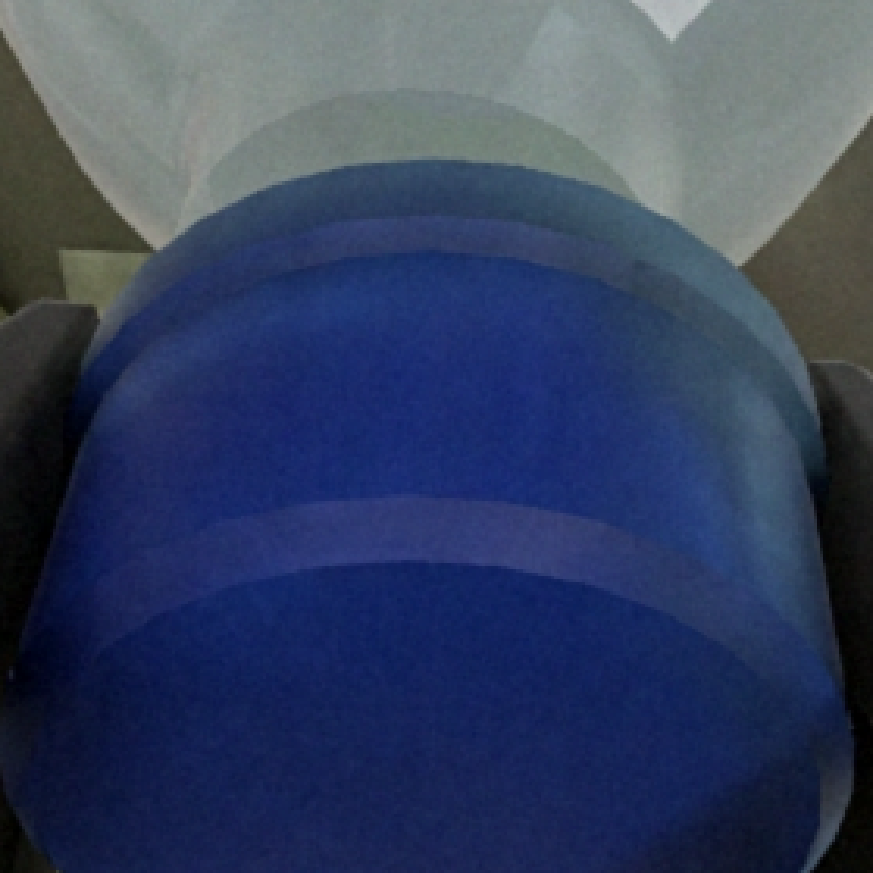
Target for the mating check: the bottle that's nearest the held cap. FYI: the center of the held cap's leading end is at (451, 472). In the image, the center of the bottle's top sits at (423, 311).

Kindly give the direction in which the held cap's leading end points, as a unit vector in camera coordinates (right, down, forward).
[-0.02, -0.68, 0.74]
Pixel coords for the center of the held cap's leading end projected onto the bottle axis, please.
(411, 443)
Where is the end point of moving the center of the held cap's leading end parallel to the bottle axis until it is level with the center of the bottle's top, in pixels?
(459, 339)
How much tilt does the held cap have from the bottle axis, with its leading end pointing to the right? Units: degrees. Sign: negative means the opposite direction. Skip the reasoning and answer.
0
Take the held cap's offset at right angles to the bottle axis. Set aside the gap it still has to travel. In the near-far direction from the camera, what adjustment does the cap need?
Move it nearer the camera.
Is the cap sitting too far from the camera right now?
Yes
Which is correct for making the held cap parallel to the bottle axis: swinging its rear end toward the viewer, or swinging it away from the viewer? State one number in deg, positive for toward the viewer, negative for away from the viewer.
1
